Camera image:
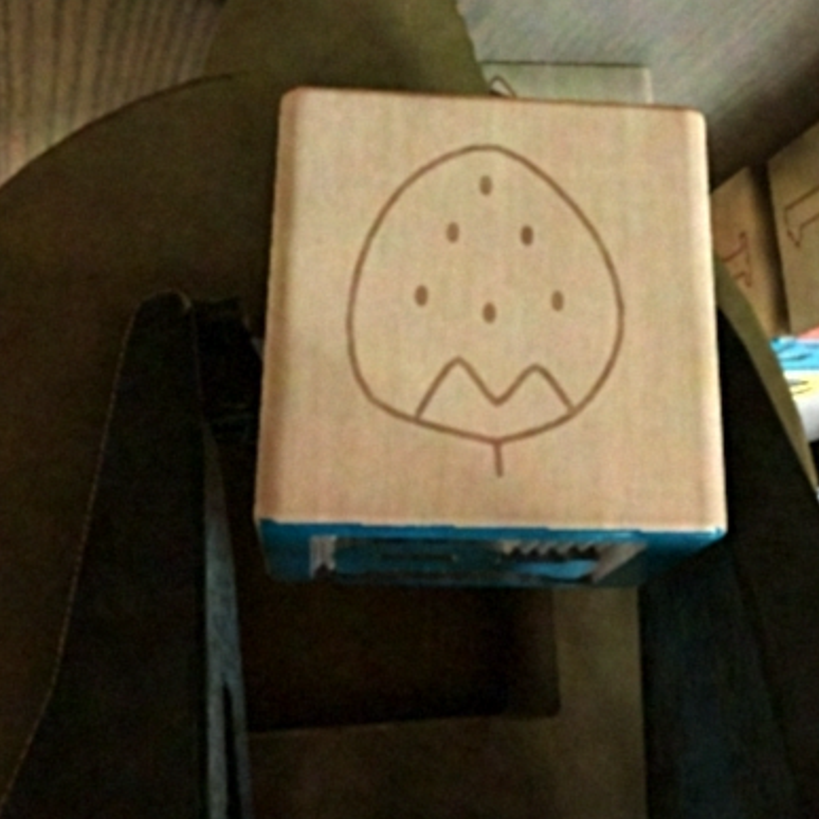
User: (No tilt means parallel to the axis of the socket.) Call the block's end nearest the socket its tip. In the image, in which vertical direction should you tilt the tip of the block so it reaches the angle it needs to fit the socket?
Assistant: Up
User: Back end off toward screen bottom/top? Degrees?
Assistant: Toward screen top, 3°
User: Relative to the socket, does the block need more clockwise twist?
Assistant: No.
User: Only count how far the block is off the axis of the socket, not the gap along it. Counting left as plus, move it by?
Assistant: 5.6 mm
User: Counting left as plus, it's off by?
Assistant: -5.6 mm
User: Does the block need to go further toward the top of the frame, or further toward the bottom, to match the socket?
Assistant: Further toward the bottom
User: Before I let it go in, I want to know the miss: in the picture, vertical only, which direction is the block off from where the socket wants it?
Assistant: Up
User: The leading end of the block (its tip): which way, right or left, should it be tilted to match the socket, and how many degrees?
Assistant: Left, 8°
